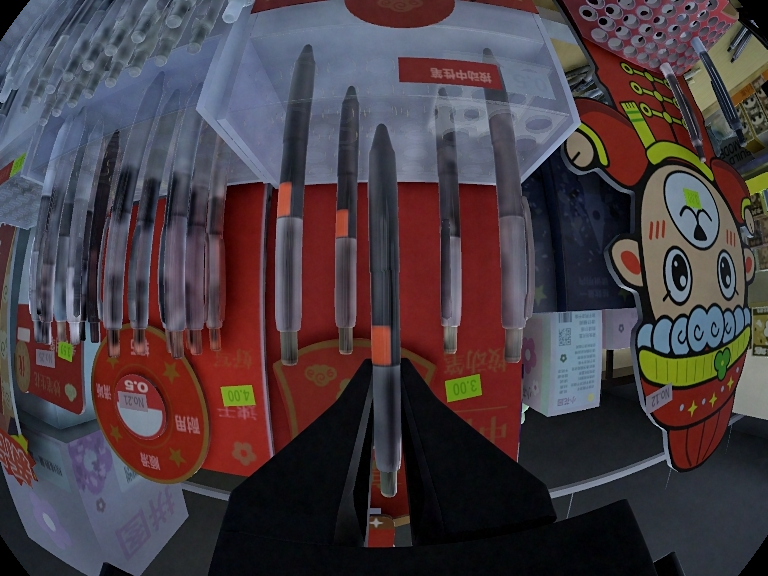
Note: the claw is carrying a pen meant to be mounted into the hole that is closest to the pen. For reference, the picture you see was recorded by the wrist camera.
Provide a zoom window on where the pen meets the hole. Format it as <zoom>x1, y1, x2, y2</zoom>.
<zoom>310, 70, 430, 190</zoom>
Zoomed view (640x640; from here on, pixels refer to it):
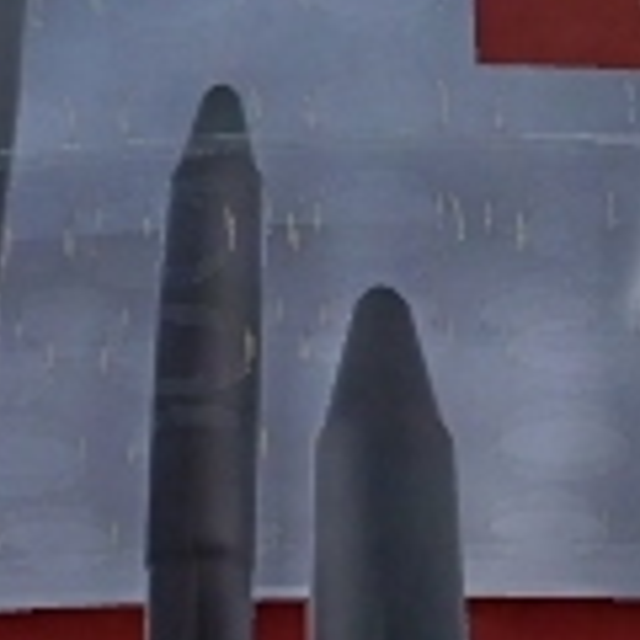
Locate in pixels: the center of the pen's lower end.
x=380, y=293
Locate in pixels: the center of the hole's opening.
x=375, y=235
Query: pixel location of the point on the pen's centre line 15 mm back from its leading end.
x=384, y=469
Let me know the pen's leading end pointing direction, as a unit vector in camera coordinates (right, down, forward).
[-0.02, -1.00, 0.05]
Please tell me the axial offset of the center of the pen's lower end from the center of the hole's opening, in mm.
6.4
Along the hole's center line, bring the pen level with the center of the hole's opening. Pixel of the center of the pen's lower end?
x=380, y=227
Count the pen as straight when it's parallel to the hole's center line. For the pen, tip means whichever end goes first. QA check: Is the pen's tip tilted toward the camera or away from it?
The tip is tilted 3° toward the camera.
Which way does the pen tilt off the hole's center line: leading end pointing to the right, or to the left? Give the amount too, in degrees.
1 degree left
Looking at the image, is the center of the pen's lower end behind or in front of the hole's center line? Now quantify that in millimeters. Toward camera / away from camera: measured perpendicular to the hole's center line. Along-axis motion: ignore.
1.0 mm in front
